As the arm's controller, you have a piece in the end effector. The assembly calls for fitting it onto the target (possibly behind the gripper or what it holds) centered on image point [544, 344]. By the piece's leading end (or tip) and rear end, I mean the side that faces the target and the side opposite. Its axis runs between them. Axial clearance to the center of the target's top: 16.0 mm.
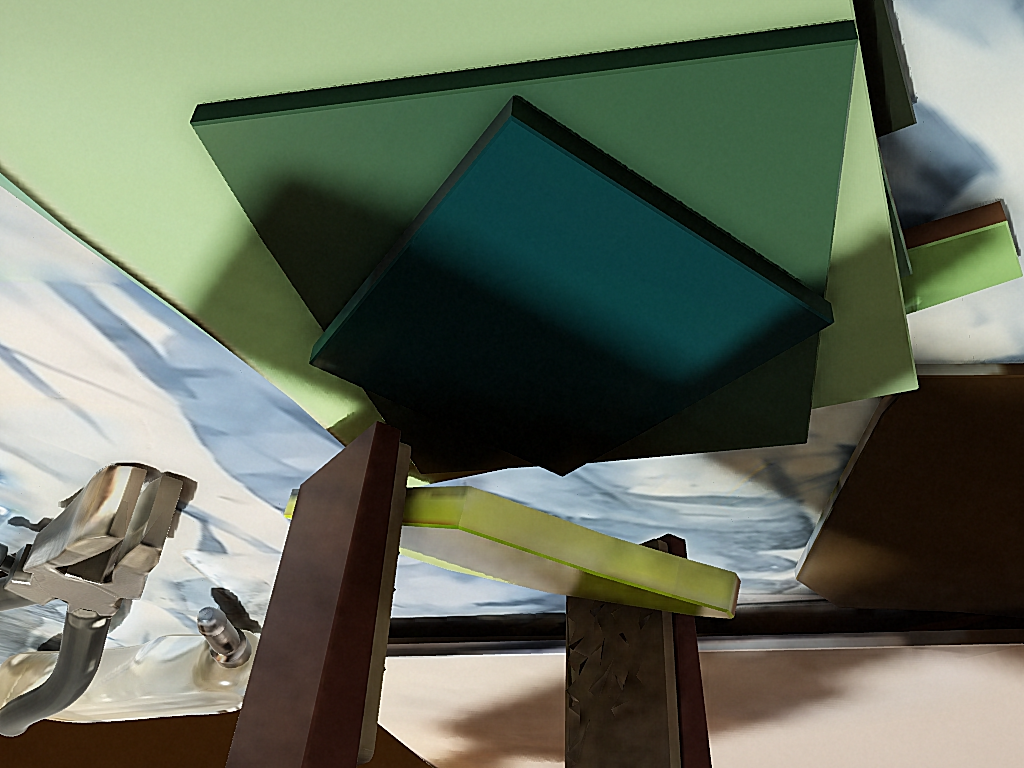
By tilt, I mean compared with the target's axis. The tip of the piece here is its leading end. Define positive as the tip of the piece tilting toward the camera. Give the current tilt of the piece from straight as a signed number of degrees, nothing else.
18

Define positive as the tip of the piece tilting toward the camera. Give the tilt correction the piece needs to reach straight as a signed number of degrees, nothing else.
-18

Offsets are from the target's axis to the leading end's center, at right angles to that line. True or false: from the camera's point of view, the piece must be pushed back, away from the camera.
False

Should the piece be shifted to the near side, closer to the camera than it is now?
Yes

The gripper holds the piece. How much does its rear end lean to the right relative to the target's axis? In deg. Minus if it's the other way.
-11

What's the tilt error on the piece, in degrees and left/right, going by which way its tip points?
11° right

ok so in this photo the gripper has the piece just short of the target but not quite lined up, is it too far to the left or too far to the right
too far to the left

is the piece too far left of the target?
yes
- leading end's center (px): (502, 532)
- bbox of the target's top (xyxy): [284, 115, 840, 479]
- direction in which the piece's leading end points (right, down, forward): [0.26, -0.93, 0.28]
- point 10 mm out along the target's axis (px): (540, 406)
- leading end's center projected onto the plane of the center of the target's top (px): (509, 439)
